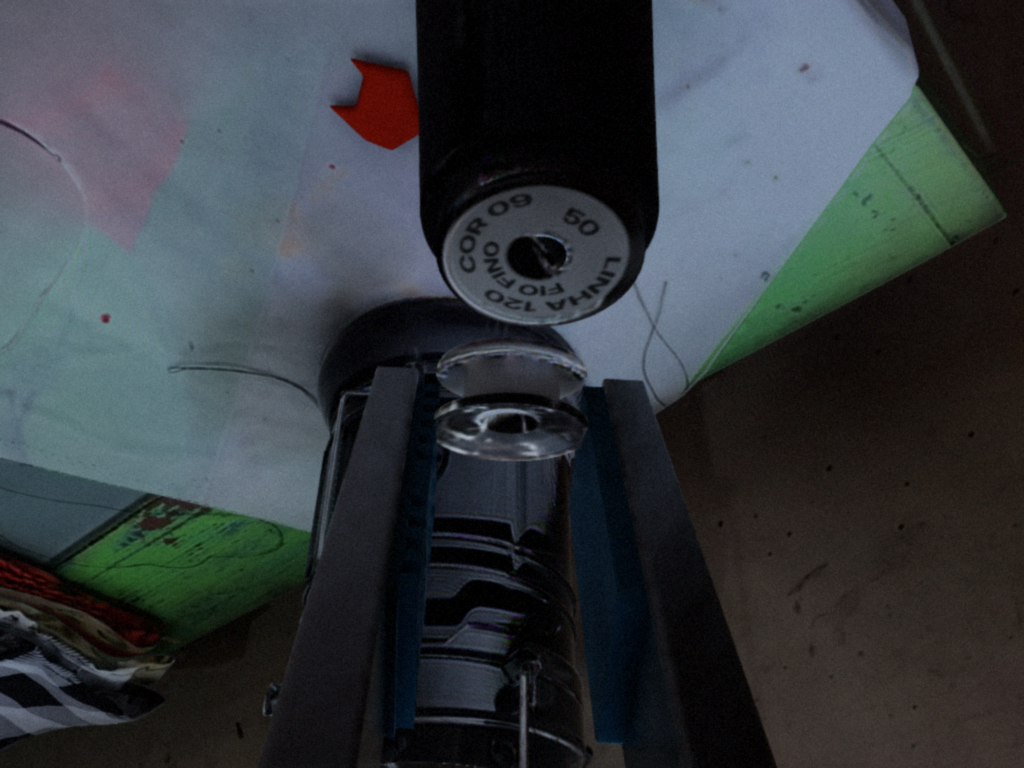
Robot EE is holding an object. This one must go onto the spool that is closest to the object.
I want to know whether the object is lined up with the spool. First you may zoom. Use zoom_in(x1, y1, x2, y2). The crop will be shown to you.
zoom_in(220, 0, 740, 520)
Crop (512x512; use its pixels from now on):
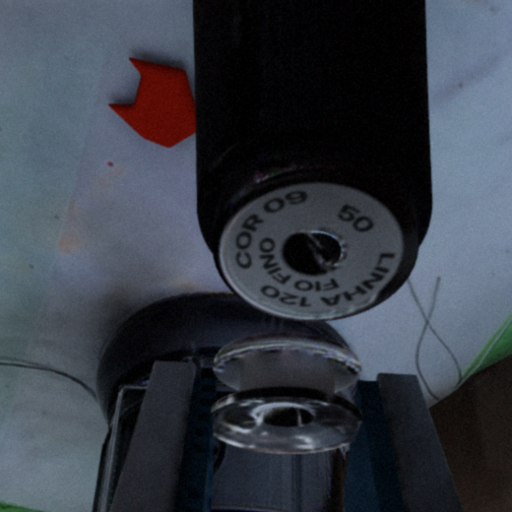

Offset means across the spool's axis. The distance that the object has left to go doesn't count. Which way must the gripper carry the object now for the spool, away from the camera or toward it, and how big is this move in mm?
Toward the camera, 2 mm.

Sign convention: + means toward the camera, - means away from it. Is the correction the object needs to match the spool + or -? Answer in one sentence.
The correction is +.

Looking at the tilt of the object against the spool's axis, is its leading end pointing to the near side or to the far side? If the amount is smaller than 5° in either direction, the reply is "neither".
near side

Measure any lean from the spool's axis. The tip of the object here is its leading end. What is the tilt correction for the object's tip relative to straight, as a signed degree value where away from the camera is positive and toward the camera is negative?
+15.8°
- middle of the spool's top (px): (315, 252)
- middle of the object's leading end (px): (287, 364)
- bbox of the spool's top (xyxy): [213, 169, 418, 322]
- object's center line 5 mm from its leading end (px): (286, 396)
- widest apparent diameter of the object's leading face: 148 px
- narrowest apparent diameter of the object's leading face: 62 px
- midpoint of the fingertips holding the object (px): (281, 437)
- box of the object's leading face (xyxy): [213, 331, 361, 393]
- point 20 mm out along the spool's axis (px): (317, 349)
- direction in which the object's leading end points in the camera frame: [0.02, -0.91, 0.41]
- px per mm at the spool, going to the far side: 4.8
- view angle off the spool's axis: 42.9°
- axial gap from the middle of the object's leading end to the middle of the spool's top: 21 mm
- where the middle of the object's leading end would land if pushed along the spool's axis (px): (288, 263)
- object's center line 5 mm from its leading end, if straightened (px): (286, 391)
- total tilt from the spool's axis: 15.8°
